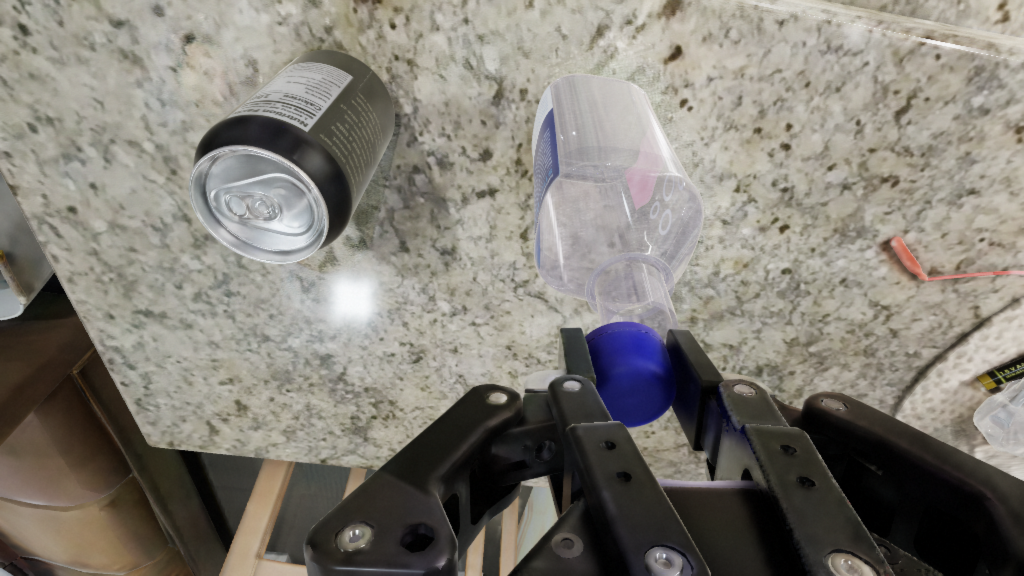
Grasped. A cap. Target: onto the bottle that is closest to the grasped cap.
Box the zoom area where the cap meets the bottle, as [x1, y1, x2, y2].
[530, 230, 750, 450]
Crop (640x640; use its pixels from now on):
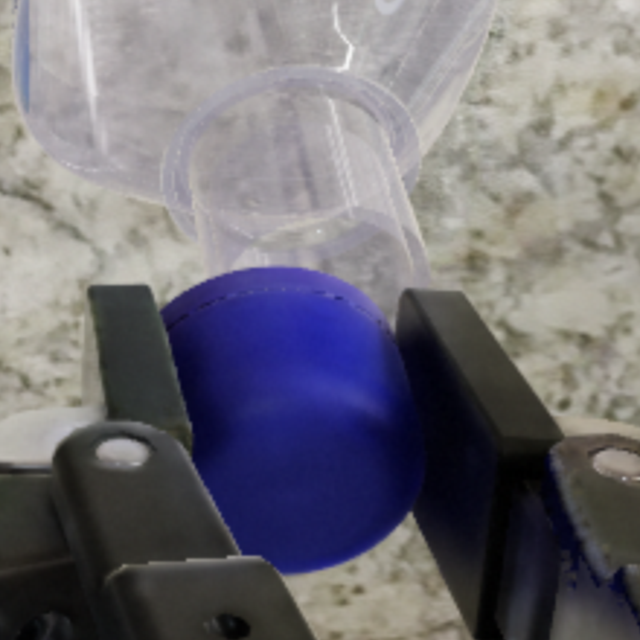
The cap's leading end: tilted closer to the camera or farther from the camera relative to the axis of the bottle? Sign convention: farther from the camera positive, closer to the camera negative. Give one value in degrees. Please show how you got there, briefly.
If it were straight, the cap would be seen about 48° from end-on
It's seen about 43° from end-on
Its back end leans 48 - 43 = 5° closer to the camera, so its leading end points farther from the camera
So: 5
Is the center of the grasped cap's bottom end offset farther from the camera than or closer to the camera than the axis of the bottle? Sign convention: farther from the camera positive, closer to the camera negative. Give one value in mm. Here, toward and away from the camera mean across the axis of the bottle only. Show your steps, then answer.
Leading end at [261, 368], bottle at [318, 287]
Gap along the axis ≈ 5.2 mm
Pushed straight on, it lands at [255, 335]
Its miss has a component of 35.5 px farther from the camera
Scale that way ≈ 5.99 px/mm
Offset = 35.5 / 5.99 = 5.9 mm
So: 5.9
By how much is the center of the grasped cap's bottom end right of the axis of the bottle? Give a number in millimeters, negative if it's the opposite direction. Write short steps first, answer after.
Leading end at [261, 368], bottle at [318, 287]
Gap along the axis ≈ 5.2 mm
Pushed straight on, it lands at [255, 335]
Its miss has a component of 71.5 px left
Scale that way ≈ 8.72 px/mm
Offset = 71.5 / 8.72 = 8.2 mm
So: -8.2
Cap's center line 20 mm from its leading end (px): [291, 496]
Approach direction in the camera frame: [0.02, -0.63, 0.77]
